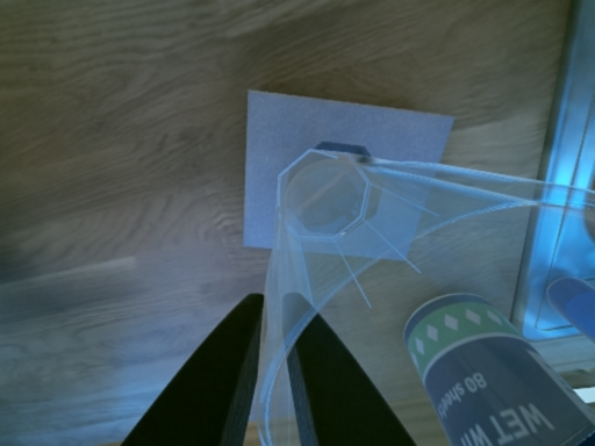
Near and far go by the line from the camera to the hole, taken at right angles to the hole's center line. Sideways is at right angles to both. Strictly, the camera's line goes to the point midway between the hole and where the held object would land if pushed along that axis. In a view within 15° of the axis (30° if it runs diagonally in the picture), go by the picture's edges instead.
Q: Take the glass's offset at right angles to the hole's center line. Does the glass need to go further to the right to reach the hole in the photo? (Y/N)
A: Y

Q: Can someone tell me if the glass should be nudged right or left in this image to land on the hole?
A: It should be nudged right.

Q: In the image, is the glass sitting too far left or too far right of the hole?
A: Left

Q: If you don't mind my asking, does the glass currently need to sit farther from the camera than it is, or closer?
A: farther

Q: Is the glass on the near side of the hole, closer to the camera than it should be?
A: Yes

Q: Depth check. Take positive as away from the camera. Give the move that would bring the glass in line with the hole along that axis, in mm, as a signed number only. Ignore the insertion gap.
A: +4.3

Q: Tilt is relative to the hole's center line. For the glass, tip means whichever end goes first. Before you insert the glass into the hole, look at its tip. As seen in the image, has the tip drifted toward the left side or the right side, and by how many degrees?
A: The left side, 8 degrees
